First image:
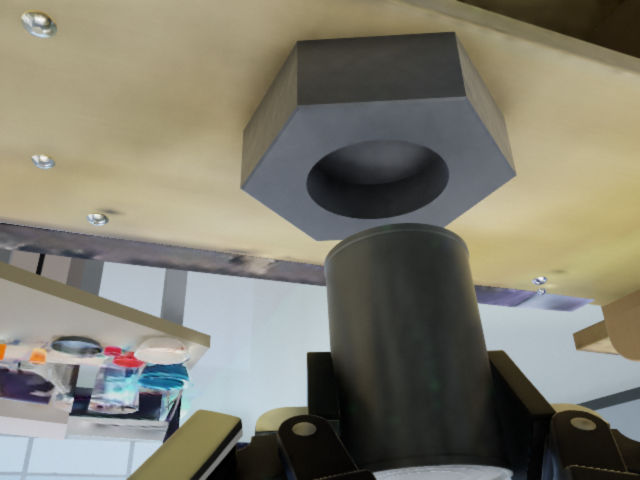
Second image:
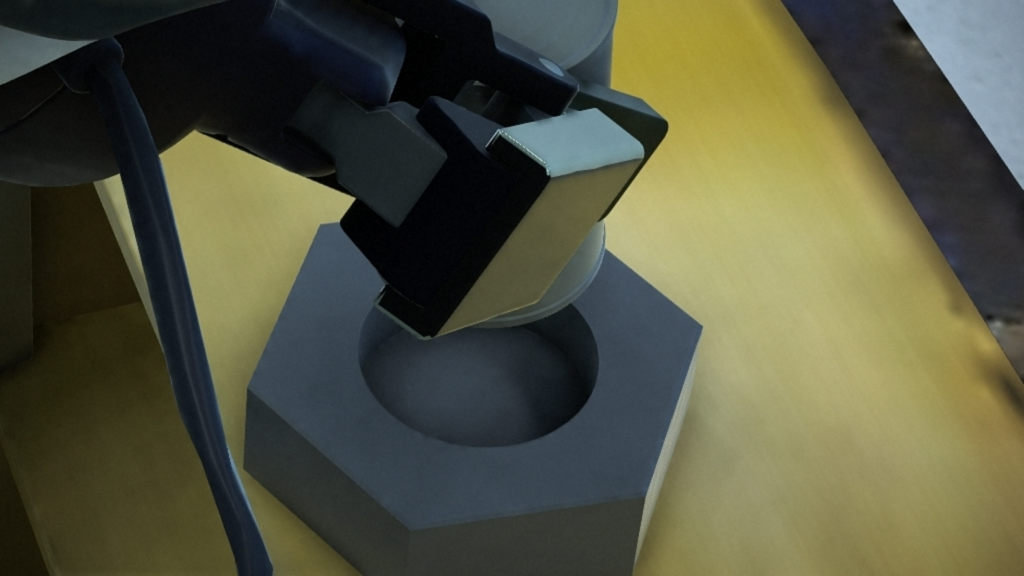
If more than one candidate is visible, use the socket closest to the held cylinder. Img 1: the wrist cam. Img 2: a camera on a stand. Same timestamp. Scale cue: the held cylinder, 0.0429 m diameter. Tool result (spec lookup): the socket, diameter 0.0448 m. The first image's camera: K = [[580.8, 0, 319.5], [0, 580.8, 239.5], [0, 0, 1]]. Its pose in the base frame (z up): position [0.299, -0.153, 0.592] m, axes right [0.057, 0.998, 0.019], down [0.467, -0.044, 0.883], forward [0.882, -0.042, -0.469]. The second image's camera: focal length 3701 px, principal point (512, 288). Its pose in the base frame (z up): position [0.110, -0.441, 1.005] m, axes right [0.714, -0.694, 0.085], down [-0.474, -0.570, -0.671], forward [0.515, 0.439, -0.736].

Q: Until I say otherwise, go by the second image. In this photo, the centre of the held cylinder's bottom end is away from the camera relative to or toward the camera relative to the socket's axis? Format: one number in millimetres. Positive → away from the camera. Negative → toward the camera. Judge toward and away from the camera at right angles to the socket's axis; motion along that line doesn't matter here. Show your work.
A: The second image: leading end at (486, 238), socket at (478, 354)
The first image: leading end at (395, 262), socket at (377, 183)
Let g be the gap along the axis, d the offset away from the second image's camera, and s the offset to the right in the second image
s ≈ -1.0 mm
In the second image it looks 21.0 mm out along the axis: 0.66 g + 0.75 d = 21.0
In the first image it looks 3.6 mm across the axis (right is positive): 0.6 d - 0.8 s = 3.6
Solving: g = 26.5 mm, d = 4.7 mm
=> +4.7

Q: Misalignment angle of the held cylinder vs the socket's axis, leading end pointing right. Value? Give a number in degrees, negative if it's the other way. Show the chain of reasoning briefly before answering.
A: Leading end at (486, 238)
50 mm back along its center line: (490, 43)
If it were straight, that would be at (510, 39)
The difference has a component of 18.6 px left
At about 5.85 px/mm, that's 18.6 / 5.85 = 3.2 mm
Its rear end leans asin(3.2 / 50) = 4° that way, so its leading end points right
=> +4

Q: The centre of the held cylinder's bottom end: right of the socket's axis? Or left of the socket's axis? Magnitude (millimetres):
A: left, 1.0 mm

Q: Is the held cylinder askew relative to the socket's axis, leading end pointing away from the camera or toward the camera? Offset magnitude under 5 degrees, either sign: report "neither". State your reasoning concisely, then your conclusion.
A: If it were straight, the held cylinder would be seen about 43° from end-on
It's seen about 42° from end-on
Its rear end leans 43 - 42 = 1° toward the camera, so its leading end points away from the camera
=> neither
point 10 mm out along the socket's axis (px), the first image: (379, 210)
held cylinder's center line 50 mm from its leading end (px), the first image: (417, 433)
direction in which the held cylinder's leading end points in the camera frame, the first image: [-0.04, -0.85, 0.52]
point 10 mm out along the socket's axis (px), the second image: (483, 318)
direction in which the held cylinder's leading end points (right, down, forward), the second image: [-0.02, 0.66, 0.75]
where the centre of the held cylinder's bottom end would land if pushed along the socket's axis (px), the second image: (475, 335)
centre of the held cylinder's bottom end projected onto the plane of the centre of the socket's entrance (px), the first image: (388, 187)
